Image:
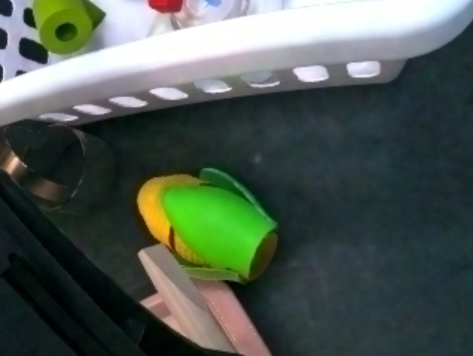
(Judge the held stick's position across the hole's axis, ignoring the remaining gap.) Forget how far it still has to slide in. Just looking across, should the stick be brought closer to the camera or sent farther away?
closer
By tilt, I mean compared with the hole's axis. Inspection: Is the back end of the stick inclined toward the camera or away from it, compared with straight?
The back end is inclined 18° away from the camera.
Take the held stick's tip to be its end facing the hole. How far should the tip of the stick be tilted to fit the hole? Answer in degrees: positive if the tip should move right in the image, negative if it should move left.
+10°
